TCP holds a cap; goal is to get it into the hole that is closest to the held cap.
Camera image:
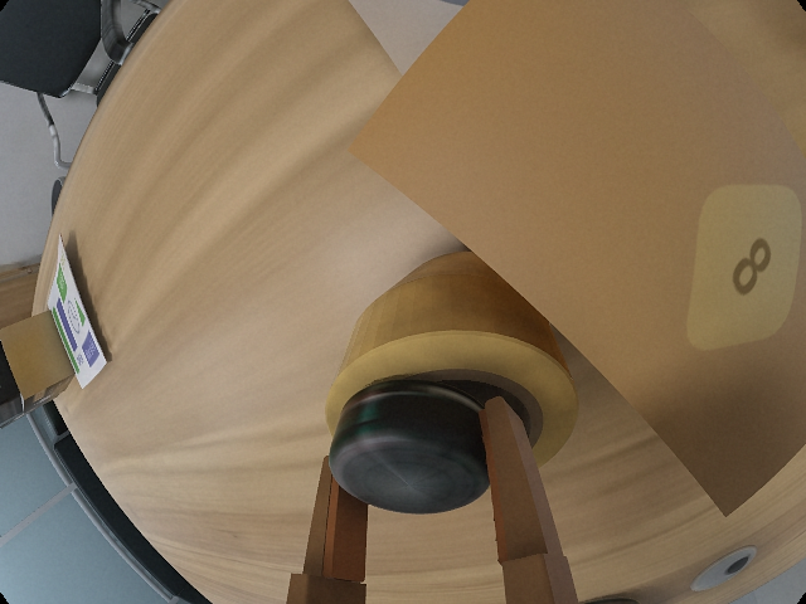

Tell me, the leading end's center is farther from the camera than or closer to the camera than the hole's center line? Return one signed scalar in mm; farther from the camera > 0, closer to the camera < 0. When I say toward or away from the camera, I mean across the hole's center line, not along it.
-3.3
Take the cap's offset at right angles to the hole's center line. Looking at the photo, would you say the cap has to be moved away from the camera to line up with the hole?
Yes
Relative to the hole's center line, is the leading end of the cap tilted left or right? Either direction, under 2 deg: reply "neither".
neither
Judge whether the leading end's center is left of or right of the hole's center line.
left
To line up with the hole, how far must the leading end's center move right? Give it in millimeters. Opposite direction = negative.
+10.0
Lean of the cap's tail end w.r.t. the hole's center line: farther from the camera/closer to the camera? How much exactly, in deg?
0 deg
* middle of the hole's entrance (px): [452, 436]
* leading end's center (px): [415, 432]
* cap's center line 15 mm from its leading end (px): [410, 480]
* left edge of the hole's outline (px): [373, 433]
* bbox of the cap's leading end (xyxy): [340, 377, 493, 471]
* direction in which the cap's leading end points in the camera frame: [0.11, -0.50, 0.86]
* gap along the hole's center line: 1.7 mm
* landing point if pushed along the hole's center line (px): [416, 428]
